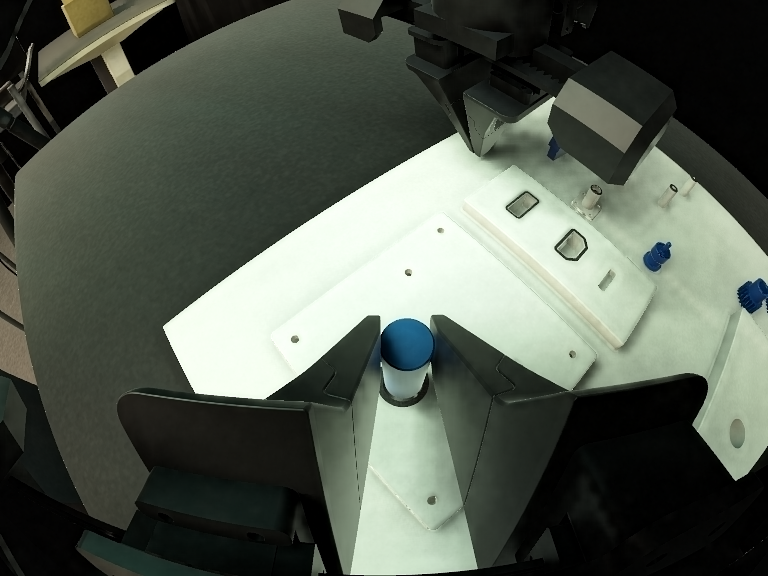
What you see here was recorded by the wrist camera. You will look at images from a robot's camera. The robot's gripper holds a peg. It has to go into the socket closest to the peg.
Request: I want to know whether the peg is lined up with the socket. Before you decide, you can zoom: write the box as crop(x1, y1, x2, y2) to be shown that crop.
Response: crop(360, 320, 460, 420)
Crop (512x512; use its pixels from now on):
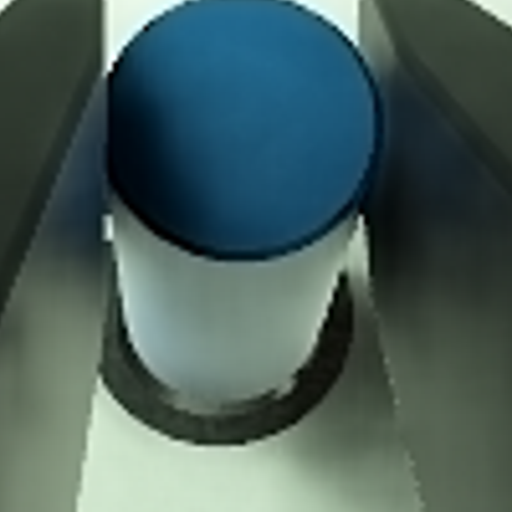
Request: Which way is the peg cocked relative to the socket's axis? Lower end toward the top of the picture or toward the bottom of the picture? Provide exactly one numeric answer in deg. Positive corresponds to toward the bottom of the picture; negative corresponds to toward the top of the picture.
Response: -1
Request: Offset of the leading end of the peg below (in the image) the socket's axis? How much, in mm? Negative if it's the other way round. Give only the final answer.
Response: 0
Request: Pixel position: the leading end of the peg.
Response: (223, 306)
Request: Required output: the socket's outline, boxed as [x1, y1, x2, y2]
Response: [114, 214, 322, 416]
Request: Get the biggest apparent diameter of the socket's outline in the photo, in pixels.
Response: 209
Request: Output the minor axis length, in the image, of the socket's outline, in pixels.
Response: 201
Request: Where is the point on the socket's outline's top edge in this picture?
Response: (217, 213)
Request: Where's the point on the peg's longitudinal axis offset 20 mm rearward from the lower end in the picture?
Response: (229, 247)
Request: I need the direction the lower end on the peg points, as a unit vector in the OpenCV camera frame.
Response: [0.03, 0.45, 0.89]
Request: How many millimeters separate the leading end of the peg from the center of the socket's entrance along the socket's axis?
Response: Unclear when looking along the axis: about 0 to 13 mm. A side view would help.
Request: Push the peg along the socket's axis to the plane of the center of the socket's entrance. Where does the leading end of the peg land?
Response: (222, 316)
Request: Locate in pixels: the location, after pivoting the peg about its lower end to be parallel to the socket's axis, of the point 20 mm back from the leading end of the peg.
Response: (232, 242)
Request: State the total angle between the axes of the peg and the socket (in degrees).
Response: 1
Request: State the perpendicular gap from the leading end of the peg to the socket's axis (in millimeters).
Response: 0
